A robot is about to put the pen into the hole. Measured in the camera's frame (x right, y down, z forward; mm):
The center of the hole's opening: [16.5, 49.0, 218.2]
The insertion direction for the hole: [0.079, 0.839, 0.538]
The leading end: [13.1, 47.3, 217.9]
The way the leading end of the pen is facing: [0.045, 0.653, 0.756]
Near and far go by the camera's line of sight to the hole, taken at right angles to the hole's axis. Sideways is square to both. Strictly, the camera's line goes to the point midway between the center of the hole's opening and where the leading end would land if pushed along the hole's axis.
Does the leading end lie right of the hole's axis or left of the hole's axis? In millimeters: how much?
3.3 mm left
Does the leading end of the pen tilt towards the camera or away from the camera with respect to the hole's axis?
Away
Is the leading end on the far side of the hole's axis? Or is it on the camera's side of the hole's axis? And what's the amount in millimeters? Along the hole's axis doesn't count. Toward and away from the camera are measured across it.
0.6 mm to the far side
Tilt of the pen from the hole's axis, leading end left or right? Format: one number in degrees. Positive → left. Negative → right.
+2
